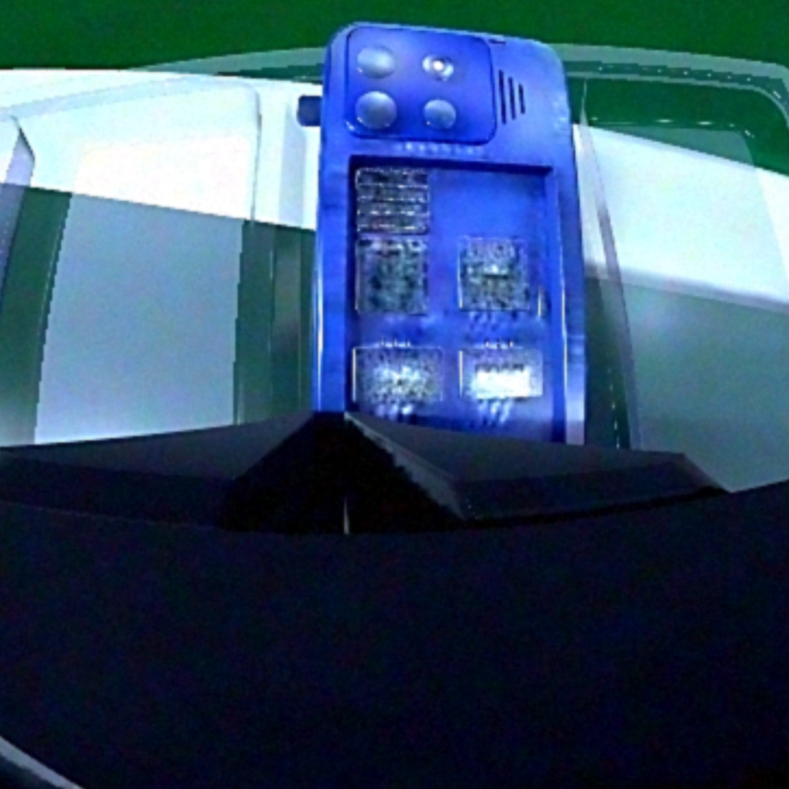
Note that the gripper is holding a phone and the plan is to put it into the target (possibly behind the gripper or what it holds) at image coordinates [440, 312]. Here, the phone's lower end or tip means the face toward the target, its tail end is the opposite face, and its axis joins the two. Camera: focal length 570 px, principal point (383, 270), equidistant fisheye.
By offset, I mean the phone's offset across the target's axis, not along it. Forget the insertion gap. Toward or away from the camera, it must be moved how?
Away from the camera

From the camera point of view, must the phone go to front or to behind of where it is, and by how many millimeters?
To behind, 8.7 mm

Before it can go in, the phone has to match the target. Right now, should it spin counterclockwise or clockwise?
counterclockwise

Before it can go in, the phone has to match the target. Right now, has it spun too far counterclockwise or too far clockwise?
clockwise

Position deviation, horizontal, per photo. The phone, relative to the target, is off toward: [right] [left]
Left

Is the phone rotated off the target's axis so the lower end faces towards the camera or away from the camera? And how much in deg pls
away, 10°

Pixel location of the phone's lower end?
(431, 326)

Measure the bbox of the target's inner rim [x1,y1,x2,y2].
[272, 64, 628, 643]

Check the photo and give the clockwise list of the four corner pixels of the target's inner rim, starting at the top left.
(286, 71), (551, 64), (628, 620), (272, 643)

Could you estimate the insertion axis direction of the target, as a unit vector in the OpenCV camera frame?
[0.03, 0.37, 0.93]

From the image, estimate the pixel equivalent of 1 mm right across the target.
4.1

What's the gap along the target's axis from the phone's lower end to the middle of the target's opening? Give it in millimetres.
16.6 mm

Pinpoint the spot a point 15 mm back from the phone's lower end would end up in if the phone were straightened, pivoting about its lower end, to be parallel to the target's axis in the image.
(435, 304)

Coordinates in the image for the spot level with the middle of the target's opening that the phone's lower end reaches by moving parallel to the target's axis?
(427, 345)

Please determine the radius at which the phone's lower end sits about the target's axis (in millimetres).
8.8 mm
